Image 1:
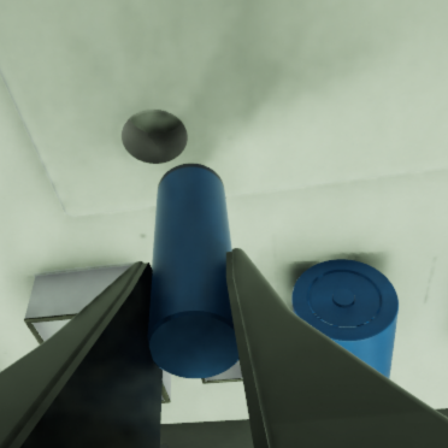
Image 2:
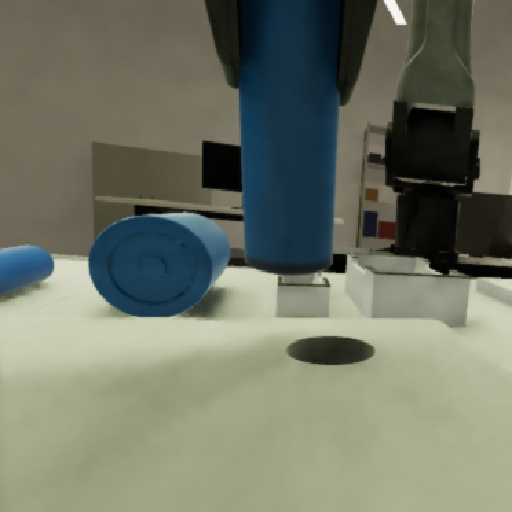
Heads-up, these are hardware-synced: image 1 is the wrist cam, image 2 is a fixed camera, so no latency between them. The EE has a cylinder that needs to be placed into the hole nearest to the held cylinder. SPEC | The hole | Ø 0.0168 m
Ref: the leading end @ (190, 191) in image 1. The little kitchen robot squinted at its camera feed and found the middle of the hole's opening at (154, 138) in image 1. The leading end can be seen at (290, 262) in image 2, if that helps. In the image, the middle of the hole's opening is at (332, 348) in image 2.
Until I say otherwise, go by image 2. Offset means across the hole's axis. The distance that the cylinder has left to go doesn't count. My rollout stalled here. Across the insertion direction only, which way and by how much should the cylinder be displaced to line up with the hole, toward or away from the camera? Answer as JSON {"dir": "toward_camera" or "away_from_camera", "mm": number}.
{"dir": "toward_camera", "mm": 5}
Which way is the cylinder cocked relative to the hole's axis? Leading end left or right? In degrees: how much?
1° right
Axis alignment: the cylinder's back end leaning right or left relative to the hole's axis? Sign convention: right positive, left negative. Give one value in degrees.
-1
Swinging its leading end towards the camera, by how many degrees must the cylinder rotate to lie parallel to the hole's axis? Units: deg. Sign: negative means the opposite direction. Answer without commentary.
10
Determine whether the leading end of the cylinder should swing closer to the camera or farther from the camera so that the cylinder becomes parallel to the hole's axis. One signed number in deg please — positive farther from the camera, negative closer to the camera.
-10
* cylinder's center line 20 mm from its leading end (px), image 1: (191, 241)
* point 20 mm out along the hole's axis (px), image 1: (150, 189)
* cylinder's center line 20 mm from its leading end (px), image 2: (291, 157)
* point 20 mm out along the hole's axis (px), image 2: (338, 248)
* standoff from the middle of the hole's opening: 16 mm
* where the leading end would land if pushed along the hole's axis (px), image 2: (286, 340)
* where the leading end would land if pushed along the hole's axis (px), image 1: (190, 151)
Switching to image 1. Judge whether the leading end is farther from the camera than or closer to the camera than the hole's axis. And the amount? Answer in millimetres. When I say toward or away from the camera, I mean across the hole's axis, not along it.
4 mm farther
